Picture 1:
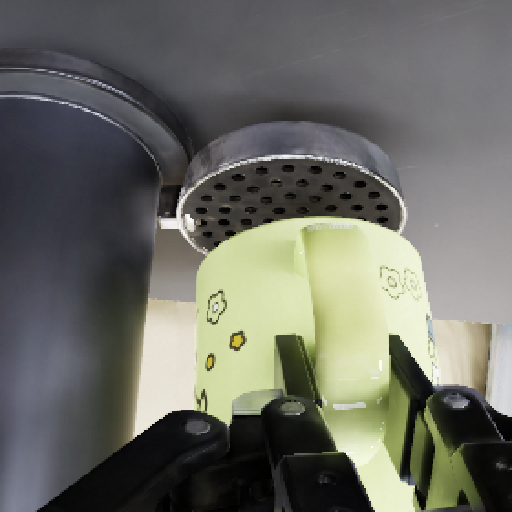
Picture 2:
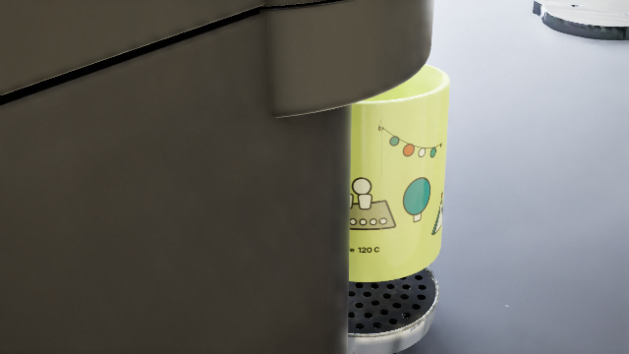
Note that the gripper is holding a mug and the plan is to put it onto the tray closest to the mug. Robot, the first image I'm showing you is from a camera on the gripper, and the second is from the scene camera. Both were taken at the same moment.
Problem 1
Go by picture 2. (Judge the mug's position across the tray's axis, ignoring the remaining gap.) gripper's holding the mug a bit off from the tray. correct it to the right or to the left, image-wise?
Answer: to the left
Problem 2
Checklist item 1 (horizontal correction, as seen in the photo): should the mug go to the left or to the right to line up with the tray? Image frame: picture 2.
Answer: Left
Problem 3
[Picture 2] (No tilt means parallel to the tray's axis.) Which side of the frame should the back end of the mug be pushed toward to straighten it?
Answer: Right
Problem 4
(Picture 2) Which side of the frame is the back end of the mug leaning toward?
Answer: Left
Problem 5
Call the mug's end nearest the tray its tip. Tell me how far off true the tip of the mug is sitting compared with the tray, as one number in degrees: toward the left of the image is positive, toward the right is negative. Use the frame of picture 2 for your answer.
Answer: -1.8°
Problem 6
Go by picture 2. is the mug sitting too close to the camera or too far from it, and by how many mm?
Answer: too far from the camera, 9.4 mm
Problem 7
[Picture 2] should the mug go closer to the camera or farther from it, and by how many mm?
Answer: closer to the camera, 9.4 mm
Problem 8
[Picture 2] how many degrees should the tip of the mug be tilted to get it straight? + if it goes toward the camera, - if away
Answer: -5.2°
